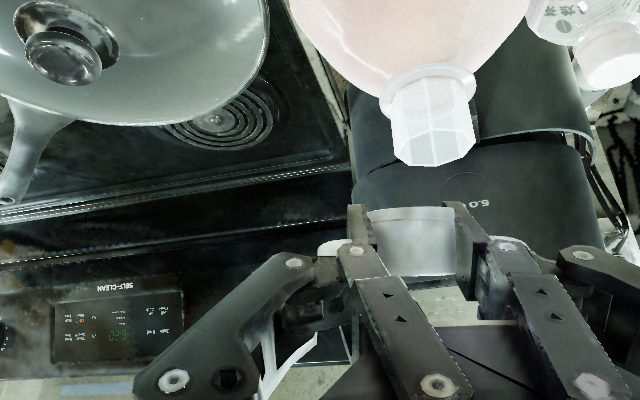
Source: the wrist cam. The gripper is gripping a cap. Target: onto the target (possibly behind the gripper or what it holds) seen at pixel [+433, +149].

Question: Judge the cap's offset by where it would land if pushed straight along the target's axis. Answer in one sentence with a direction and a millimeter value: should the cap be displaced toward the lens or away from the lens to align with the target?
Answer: It should be displaced 17.8 mm toward the lens.
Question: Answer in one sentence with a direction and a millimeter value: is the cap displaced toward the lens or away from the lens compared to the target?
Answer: It is displaced 17.8 mm away from the lens.
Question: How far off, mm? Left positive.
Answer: 11.6 mm
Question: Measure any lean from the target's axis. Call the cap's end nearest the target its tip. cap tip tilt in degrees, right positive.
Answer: 3.8
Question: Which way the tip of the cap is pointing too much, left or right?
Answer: It points too much to the right.
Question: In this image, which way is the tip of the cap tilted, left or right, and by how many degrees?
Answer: Right, 3.8 degrees
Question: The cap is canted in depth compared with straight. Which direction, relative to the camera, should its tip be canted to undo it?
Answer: Away from the camera
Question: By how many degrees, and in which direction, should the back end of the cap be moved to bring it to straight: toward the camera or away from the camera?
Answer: 14.3°, toward the camera
